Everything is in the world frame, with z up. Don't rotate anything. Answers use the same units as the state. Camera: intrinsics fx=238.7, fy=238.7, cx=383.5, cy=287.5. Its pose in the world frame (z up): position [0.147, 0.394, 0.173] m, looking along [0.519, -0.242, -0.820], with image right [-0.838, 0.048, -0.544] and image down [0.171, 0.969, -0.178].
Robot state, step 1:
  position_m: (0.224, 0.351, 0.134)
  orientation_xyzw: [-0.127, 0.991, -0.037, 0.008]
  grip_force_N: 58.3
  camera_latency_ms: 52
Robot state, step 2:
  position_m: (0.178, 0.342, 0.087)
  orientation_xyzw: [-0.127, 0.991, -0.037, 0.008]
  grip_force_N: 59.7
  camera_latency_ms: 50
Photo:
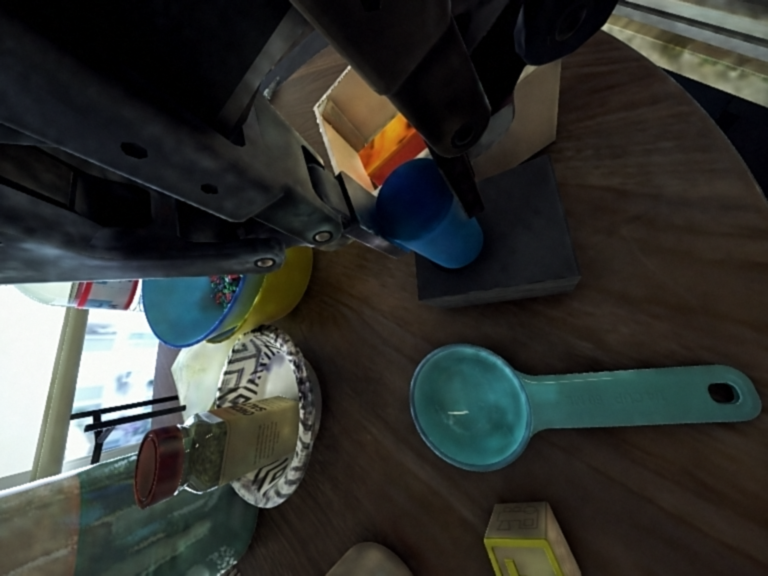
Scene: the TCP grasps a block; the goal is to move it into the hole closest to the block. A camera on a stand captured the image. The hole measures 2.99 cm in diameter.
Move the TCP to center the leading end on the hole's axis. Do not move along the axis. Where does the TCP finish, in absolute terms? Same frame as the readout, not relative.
(0.181, 0.343, 0.087)
